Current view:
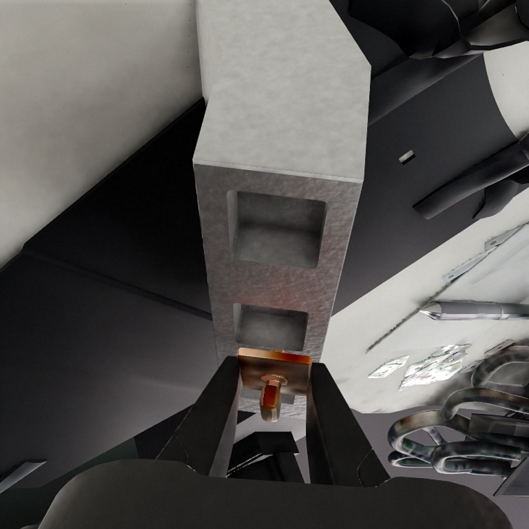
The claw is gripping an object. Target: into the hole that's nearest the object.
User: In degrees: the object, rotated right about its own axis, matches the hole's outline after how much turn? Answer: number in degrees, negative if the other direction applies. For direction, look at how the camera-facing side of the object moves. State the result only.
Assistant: +3
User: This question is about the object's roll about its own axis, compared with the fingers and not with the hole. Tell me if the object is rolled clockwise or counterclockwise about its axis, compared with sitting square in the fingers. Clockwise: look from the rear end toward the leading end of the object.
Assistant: counterclockwise
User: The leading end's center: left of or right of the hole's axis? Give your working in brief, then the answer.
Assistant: Leading end at [278, 351], hole at [269, 328]
Gap along the axis ≈ 6.3 mm
Pushed straight in, it lands at [281, 331]
Its miss has a component of 11.6 px right
Scale that way ≈ 3.43 px/mm
Offset = 11.6 / 3.43 = 3.4 mm
Answer: right
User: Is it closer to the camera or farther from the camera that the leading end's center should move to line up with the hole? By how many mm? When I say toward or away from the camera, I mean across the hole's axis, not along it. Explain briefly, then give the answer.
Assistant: Leading end at [278, 351], hole at [269, 328]
Gap along the axis ≈ 6.3 mm
Pushed straight in, it lands at [281, 331]
Its miss has a component of 0.9 px farther from the camera
Scale that way ≈ 1.52 px/mm
Offset = 0.9 / 1.52 = 0.6 mm
Answer: closer, 0.6 mm
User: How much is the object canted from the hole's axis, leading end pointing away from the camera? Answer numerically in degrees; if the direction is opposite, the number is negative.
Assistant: 0
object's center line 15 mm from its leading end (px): [270, 401]
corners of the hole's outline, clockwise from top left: [232, 302], [309, 312], [302, 352], [235, 342]
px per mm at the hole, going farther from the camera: 1.5
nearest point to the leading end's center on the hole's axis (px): [266, 348]
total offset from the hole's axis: 3.4 mm
